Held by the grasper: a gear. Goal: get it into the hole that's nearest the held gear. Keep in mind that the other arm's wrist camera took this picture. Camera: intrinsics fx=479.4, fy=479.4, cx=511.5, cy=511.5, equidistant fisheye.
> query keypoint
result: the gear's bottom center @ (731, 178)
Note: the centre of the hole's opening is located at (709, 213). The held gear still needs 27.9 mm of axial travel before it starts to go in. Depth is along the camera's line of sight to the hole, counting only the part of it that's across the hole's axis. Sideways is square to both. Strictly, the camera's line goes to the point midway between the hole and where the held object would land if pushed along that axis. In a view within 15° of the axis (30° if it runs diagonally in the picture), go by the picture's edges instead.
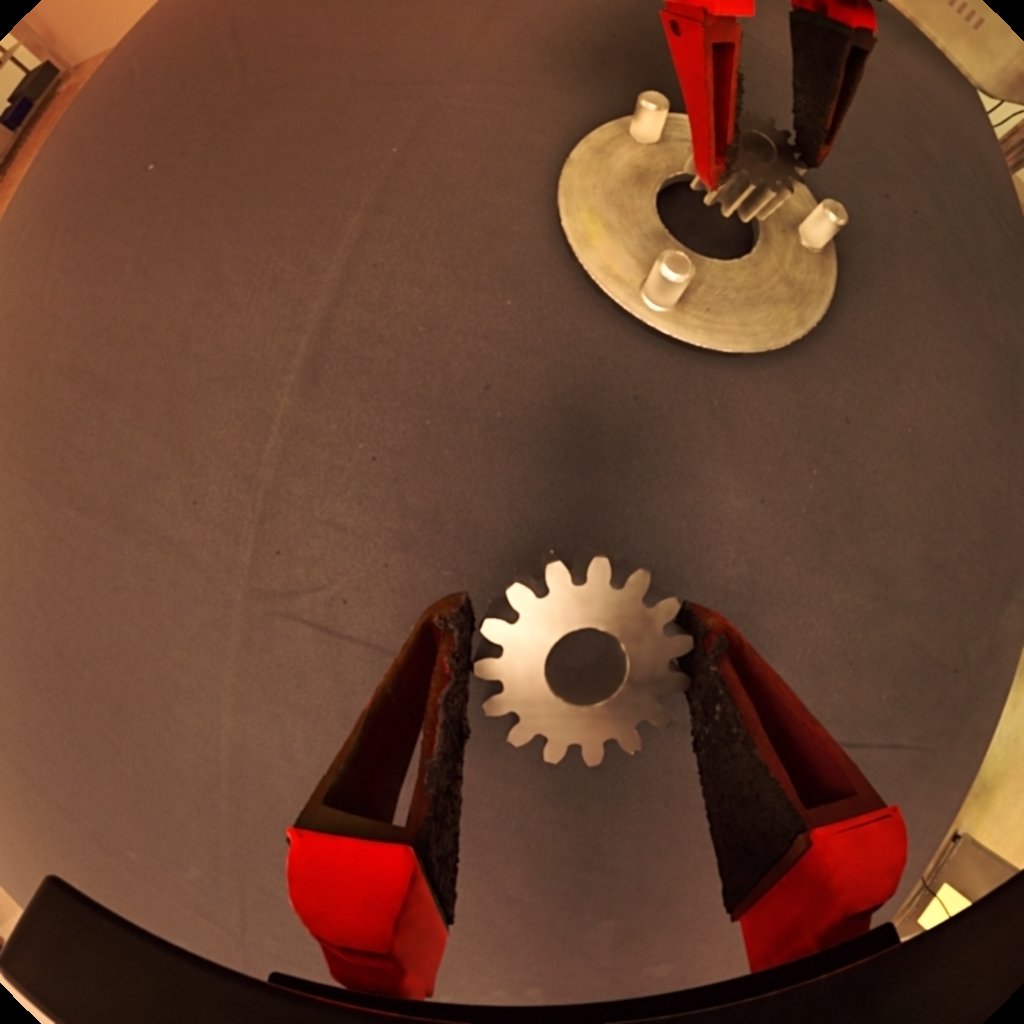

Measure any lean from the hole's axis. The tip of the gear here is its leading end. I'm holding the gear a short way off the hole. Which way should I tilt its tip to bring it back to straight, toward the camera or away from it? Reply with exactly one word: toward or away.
toward

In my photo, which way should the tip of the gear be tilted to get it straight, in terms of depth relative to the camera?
Toward the camera

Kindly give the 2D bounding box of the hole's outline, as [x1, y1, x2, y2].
[656, 171, 759, 259]

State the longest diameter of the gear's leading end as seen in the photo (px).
105 px

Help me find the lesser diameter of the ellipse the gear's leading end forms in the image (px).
69 px

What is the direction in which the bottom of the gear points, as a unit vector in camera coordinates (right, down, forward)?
[-0.01, -0.11, 0.99]

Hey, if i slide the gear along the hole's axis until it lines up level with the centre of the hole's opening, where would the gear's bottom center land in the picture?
(710, 213)

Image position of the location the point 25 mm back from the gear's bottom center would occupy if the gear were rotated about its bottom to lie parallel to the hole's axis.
(754, 140)
